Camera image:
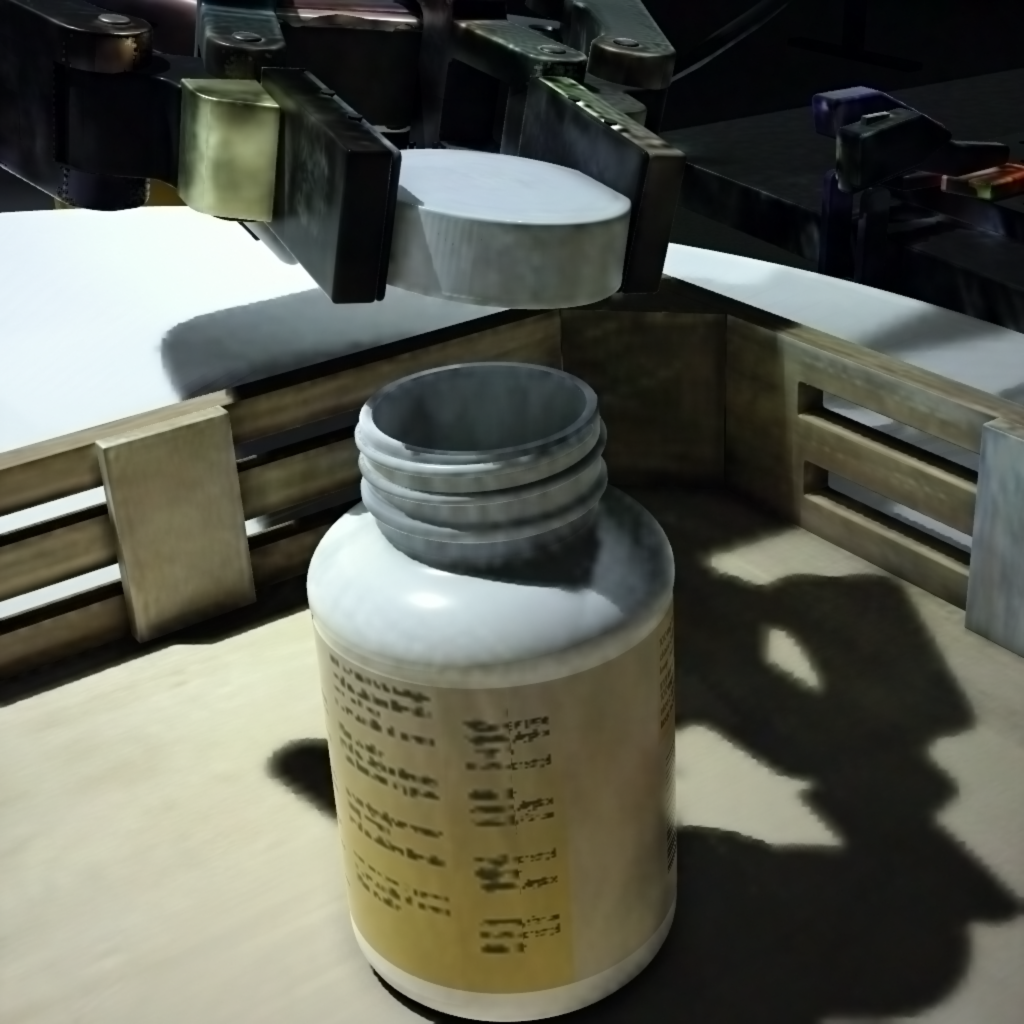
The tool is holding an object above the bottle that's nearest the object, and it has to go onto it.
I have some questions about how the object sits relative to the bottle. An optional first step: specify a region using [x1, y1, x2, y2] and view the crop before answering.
[230, 70, 750, 590]
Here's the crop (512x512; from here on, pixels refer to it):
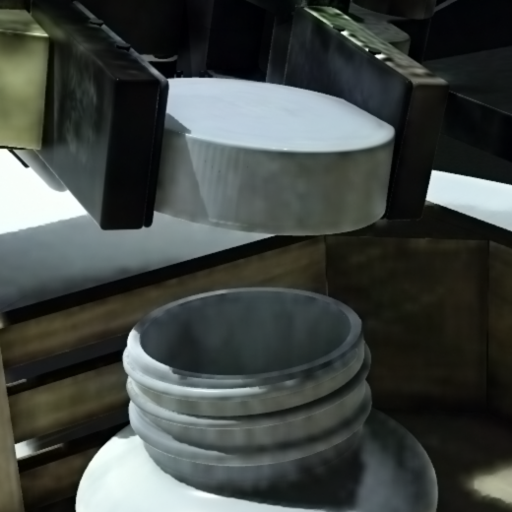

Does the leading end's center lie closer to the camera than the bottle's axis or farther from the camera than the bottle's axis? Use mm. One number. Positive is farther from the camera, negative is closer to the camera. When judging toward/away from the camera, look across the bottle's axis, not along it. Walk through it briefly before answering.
Leading end at [248, 190], bottle at [246, 331]
Gap along the axis ≈ 19.7 mm
Pushed straight on, it lands at [256, 316]
Its miss has a component of 13.5 px farther from the camera
Scale that way ≈ 2.61 px/mm
Offset = 13.5 / 2.61 = 5.2 mm
Answer: +5.2

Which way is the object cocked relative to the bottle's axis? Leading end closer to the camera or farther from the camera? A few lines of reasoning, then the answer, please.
If it were straight, the object would be seen about 72° from end-on
It's seen about 74° from end-on
Its rear end leans 74 - 72 = 2° farther from the camera, so its leading end points closer to the camera
Answer: closer

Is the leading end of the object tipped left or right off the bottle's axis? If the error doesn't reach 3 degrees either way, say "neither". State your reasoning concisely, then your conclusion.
Leading end at [248, 190]
10 mm back along its center line: [256, 122]
If it were straight, that would be at [244, 123]
The difference has a component of 12.7 px right
At about 7.05 px/mm, that's 12.7 / 7.05 = 1.8 mm
Its rear end leans asin(1.8 / 10) = 10° that way, so its leading end points left
Answer: left
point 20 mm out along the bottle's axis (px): [237, 201]
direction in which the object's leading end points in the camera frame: [-0.12, 0.90, 0.42]
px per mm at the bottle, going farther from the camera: 2.7
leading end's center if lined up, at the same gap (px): [237, 203]
